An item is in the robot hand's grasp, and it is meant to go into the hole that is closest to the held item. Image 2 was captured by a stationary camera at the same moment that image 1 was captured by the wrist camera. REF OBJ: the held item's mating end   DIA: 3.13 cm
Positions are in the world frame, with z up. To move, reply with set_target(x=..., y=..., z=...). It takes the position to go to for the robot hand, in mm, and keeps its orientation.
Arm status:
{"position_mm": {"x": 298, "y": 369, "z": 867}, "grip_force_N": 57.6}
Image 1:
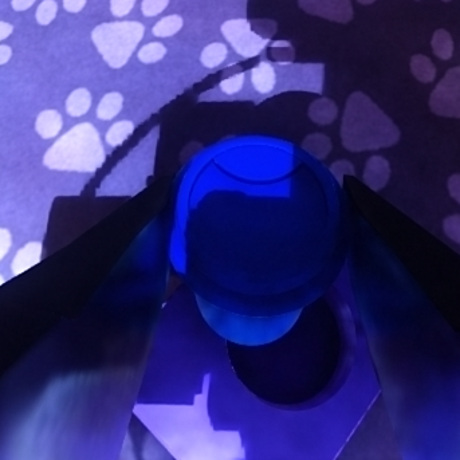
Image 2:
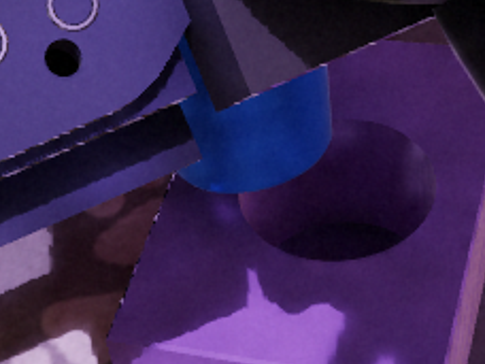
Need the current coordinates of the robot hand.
{"x": 298, "y": 369, "z": 867}

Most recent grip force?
57.6 N

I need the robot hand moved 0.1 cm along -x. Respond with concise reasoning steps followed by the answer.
Now at {"x": 298, "y": 369, "z": 867}
Move by {"x": -1, "y": 0, "z": 0}
x: 298 - 1 = 297
y: 369 + 0 = 369
z: 867 + 0 = 867
Final answer: set_target(x=297, y=369, z=867)
